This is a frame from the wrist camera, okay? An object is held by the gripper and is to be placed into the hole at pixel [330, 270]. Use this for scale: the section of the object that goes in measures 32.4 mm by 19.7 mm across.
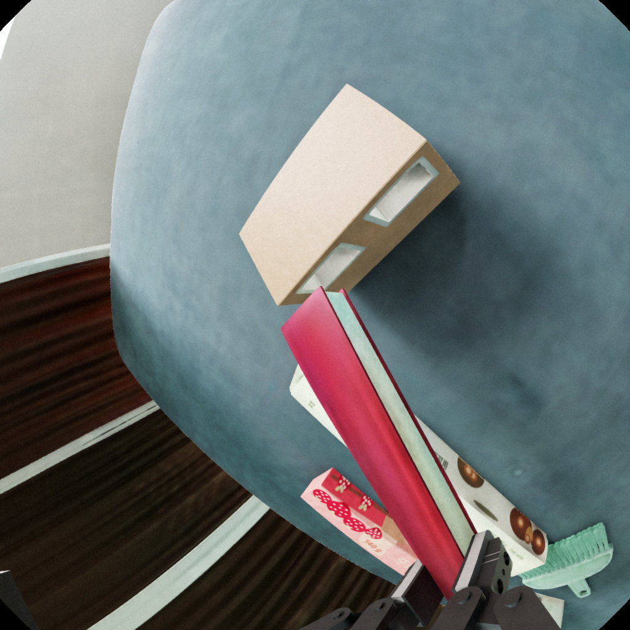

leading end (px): [311, 308]
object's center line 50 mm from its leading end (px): [364, 398]
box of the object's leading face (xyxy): [279, 284, 344, 329]
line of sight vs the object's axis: 65°
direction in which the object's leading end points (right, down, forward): [-0.47, -0.79, 0.40]
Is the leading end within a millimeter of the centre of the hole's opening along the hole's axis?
no
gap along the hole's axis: 18.6 mm
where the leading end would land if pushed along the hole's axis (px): [294, 279]
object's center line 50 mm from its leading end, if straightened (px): [365, 398]
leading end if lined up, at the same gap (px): [348, 296]
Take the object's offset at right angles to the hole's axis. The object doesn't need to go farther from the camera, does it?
Yes, it does.
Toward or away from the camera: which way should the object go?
Away from the camera
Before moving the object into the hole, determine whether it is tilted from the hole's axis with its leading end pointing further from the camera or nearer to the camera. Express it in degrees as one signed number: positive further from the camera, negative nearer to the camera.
+5
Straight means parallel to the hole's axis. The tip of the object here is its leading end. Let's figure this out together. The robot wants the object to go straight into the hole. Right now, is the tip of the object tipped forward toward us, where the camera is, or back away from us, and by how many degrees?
Back away from us, 5 degrees.
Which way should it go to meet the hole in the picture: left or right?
Right
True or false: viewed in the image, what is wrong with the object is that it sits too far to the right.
False
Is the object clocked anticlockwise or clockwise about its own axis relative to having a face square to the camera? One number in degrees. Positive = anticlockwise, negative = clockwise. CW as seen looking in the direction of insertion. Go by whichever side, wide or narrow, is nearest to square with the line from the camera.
+34
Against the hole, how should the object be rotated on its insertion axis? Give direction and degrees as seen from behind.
Anticlockwise 3°
